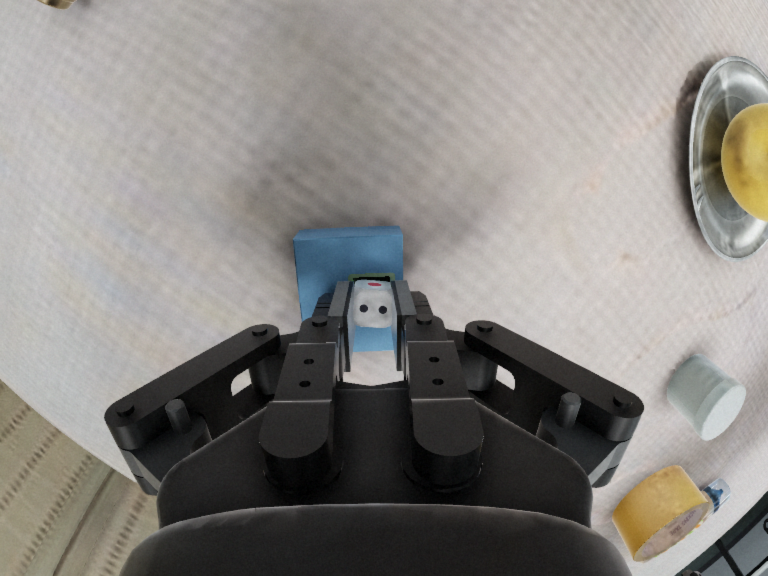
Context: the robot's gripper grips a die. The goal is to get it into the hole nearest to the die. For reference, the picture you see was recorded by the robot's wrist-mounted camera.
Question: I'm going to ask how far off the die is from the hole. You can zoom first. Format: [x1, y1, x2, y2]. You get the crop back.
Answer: [310, 240, 410, 340]
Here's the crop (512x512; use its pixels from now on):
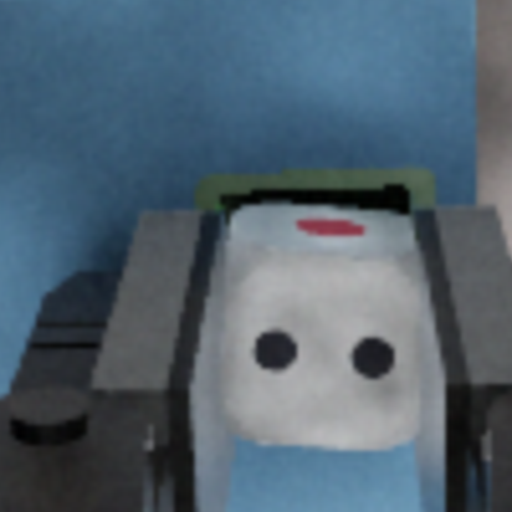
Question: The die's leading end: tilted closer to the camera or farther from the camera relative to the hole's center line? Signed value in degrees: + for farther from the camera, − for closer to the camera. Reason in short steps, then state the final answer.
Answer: If it were straight, the die would be seen about 23° from end-on
It's seen about 17° from end-on
Its back end leans 23 - 17 = 6° closer to the camera, so its leading end points farther from the camera
So: +6
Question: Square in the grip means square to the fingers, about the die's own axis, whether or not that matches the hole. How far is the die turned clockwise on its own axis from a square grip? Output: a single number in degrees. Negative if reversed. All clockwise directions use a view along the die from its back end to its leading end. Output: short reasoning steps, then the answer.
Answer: Across its leading end, its midline runs from (226, 289) to (416, 303)
Square in the fingers, that would run from (226, 298) to (416, 294)
So it's rolled about 6° clockwise
So: +6
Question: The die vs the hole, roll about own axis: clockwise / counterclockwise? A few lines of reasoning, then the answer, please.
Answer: Across its leading end, its midline runs from (226, 289) to (416, 303)
Matched to the hole, that would run from (226, 299) to (416, 292)
So it's rolled about 7° clockwise
So: Clockwise
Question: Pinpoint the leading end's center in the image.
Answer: (321, 296)
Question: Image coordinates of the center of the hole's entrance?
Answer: (319, 281)
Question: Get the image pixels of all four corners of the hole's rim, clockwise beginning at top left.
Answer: (215, 193), (416, 185), (419, 366), (226, 374)
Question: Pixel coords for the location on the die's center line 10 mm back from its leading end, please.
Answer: (323, 333)
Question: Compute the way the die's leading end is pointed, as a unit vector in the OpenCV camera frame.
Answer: [-0.04, -0.27, 0.96]
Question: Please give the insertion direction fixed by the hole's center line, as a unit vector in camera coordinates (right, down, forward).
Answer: [-0.05, -0.36, 0.93]
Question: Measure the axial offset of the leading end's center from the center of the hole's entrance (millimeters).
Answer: 3.2
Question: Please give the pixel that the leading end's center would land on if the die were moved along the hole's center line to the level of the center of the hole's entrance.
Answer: (320, 282)
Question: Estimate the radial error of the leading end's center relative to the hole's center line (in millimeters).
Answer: 0.1
